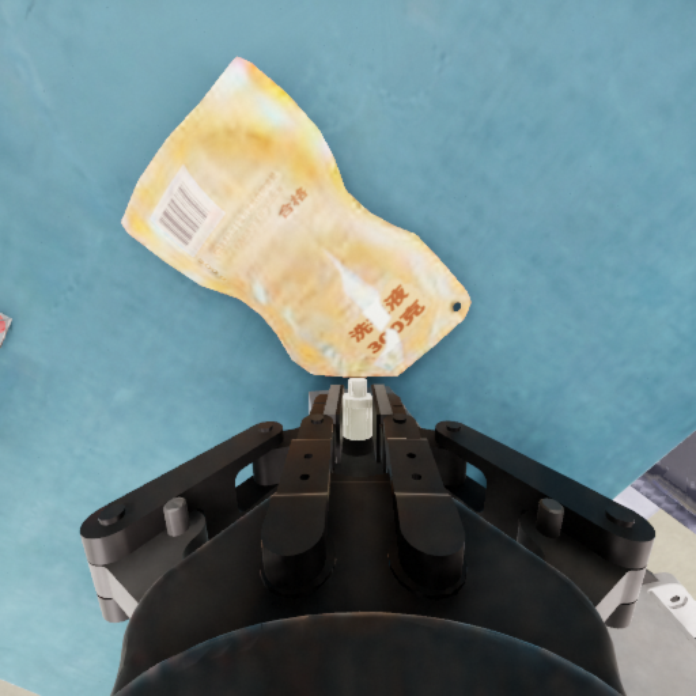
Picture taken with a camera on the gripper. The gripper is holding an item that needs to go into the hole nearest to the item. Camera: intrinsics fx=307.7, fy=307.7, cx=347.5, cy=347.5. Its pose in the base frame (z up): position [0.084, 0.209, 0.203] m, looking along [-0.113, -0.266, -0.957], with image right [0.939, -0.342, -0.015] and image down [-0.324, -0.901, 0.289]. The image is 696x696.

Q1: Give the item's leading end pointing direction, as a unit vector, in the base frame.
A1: [-0.34, -0.91, 0.23]
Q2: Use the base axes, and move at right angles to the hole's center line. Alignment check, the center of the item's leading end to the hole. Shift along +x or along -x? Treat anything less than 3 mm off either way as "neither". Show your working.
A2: Move right ≈ -0.4 mm, along [0.93, -0.35, 0.03]
Move farther from the camera ≈ -2.0 mm, along [0.02, -0.01, -1.00]
x: -0.4 × 0.93 + -2.0 × 0.02 = -0.4 mm
Answer: neither
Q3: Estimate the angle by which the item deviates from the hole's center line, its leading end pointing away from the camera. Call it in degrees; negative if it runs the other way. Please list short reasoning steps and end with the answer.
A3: If it were straight, the item would be seen about 57° from end-on
It's seen about 71° from end-on
Its back end leans 71 - 57 = 14° farther from the camera, so its leading end points closer to the camera
Answer: -14
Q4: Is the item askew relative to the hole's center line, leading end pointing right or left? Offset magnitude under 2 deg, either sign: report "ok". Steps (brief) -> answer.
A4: Leading end at (357, 435)
20 mm back along its center line: (357, 395)
If it were straight, that would be at (358, 398)
The difference has a component of 0.6 px left
At about 2.07 px/mm, that's 0.6 / 2.07 = 0.3 mm
Its back end leans asin(0.3 / 20) = 1° that way, so its leading end points right
Answer: ok
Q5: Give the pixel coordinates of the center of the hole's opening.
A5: (356, 444)
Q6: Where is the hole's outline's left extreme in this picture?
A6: (336, 443)
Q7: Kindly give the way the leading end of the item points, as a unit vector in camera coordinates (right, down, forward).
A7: [-0.01, 1.00, 0.06]
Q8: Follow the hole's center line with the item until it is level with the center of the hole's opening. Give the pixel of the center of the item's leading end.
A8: (357, 442)
